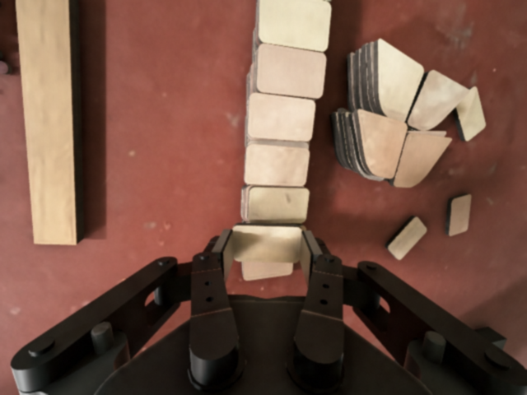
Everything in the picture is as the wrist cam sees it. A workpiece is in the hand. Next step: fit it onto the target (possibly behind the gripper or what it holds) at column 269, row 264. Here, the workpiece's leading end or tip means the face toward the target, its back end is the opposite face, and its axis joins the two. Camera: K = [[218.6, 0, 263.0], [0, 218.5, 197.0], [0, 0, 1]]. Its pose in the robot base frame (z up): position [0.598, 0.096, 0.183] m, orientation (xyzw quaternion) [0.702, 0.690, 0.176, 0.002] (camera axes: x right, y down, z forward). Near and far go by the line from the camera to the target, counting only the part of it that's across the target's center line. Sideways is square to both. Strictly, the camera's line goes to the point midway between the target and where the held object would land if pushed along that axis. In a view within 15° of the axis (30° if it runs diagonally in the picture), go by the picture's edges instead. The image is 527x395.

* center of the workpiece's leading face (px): (266, 241)
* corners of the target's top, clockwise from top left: (243, 252), (294, 247), (292, 274), (243, 281)
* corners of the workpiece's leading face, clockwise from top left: (233, 222), (301, 224), (298, 259), (234, 257)
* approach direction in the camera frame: [-0.24, -0.25, 0.94]
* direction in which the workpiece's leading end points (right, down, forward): [0.02, -0.33, 0.95]
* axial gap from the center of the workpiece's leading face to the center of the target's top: 34.3 mm
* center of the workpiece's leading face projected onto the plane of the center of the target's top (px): (256, 224)

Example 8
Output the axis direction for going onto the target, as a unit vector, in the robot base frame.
[0.00, 0.00, -1.00]

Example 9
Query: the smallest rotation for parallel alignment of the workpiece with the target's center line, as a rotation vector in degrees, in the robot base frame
[-15, -5, 0]

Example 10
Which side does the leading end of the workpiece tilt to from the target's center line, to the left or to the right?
right

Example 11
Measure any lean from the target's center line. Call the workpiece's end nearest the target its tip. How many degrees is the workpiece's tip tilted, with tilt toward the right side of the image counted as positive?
15.7°

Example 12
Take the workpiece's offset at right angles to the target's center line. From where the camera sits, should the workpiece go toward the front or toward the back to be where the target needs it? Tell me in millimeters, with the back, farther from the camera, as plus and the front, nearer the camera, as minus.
+41.7 mm

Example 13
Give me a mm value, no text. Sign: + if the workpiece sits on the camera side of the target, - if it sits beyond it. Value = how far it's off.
41.7

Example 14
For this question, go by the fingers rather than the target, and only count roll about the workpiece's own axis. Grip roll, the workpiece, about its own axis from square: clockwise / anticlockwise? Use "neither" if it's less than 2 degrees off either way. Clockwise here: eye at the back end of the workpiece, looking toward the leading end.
neither
